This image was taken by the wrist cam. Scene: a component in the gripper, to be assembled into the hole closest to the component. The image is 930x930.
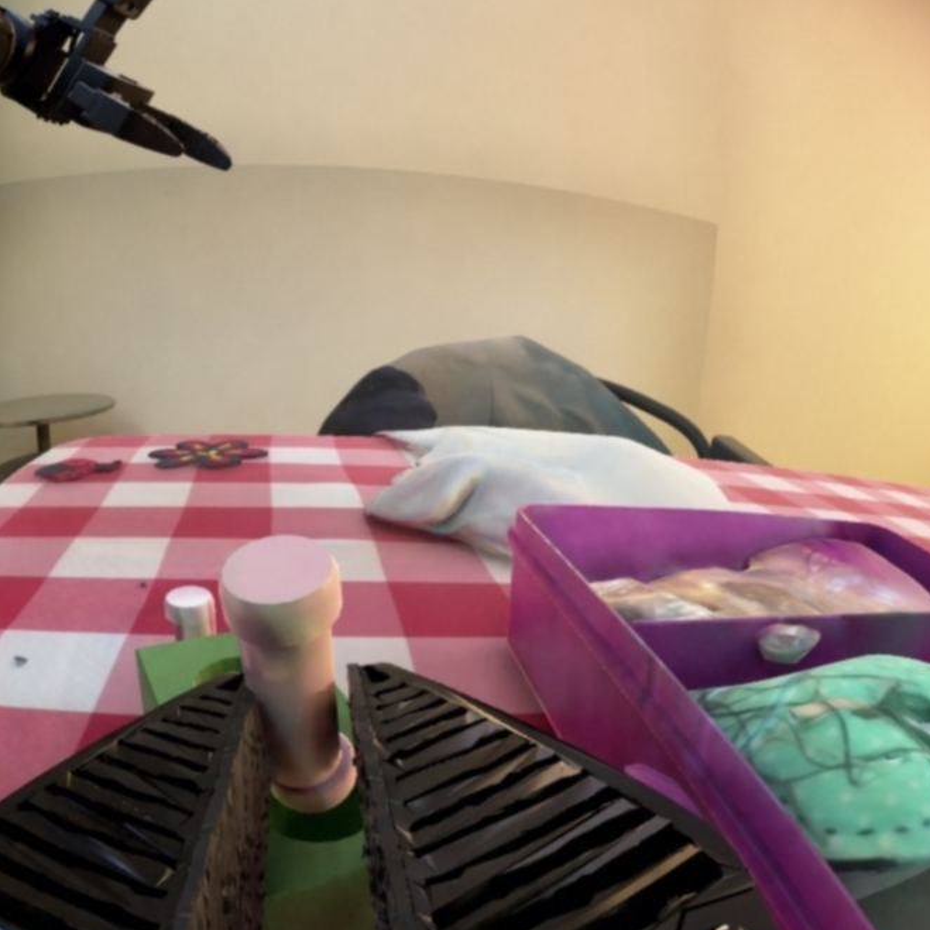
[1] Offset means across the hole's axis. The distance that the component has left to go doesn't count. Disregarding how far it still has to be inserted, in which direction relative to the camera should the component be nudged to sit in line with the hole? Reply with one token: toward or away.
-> toward

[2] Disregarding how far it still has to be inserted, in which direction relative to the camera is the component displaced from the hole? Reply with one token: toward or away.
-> away

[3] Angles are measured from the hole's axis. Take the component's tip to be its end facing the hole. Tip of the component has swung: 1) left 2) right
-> 2

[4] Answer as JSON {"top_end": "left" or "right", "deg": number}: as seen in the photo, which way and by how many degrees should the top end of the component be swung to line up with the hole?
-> {"top_end": "right", "deg": 6}

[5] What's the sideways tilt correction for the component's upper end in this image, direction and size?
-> Right, 6°

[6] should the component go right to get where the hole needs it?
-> yes

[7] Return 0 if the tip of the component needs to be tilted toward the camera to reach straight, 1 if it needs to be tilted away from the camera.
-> 0

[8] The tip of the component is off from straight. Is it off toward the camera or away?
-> away

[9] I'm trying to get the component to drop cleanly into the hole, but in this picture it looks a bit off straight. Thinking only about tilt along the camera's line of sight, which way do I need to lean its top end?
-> Away from the camera
